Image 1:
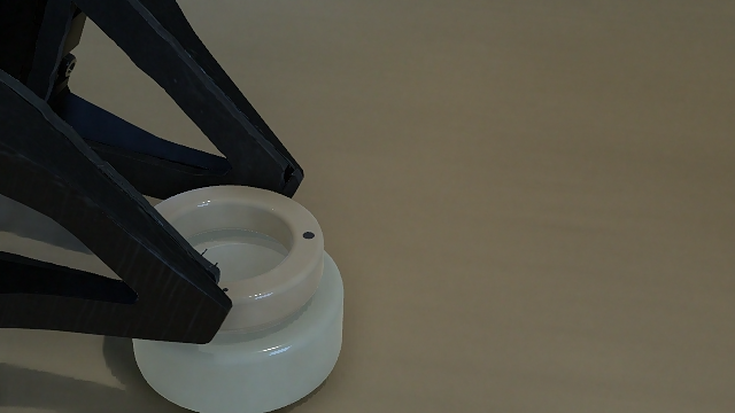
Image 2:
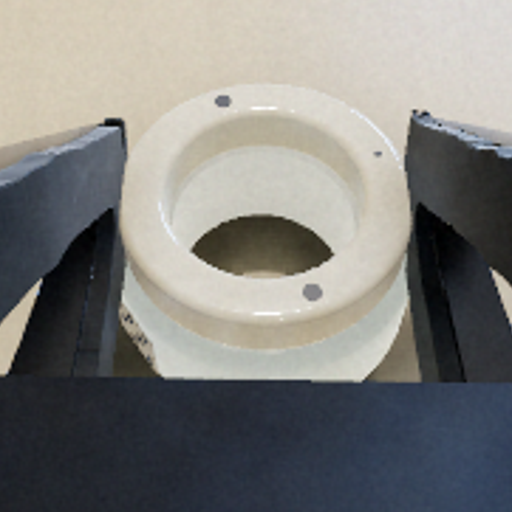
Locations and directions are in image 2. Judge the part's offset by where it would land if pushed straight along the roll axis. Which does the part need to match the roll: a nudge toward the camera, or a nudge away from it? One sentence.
It needs a nudge away from the camera.

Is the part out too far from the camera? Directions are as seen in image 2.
No

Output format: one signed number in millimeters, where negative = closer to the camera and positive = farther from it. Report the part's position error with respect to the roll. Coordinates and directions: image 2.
-2
